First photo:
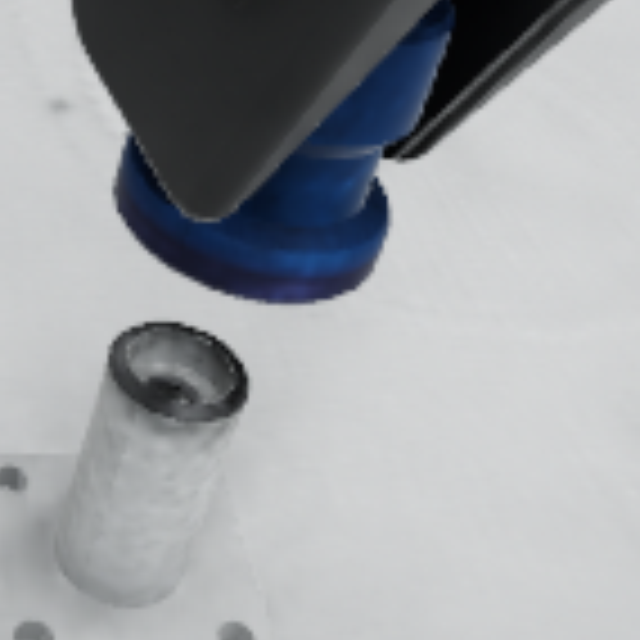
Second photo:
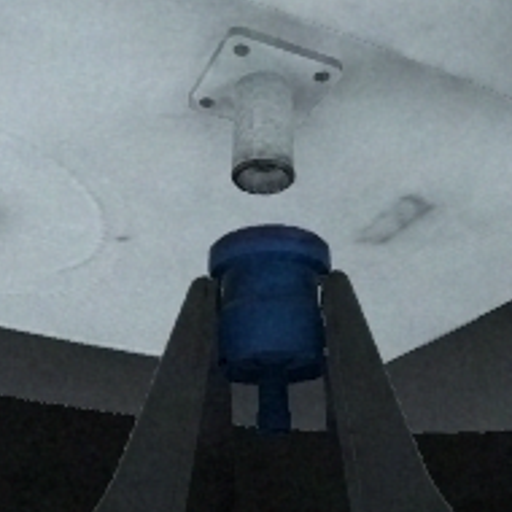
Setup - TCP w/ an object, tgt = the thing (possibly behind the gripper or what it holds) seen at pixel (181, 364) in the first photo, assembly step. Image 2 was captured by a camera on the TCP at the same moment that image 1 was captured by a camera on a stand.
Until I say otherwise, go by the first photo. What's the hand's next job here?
Move the object 0.8 mm left and 1.6 mm away from the camera. Then guide it straight on.
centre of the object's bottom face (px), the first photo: x=244, y=223
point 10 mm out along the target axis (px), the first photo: x=228, y=220
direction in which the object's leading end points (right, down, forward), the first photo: [-0.25, 0.85, 0.46]
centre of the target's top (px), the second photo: x=263, y=179
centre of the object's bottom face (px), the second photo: x=269, y=251
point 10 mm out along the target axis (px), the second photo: x=263, y=249
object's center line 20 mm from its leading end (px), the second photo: x=273, y=416
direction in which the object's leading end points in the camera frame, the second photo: [-0.02, -0.81, 0.59]
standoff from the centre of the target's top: 11.1 mm
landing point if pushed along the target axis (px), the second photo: x=268, y=172
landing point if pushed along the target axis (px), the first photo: x=189, y=386
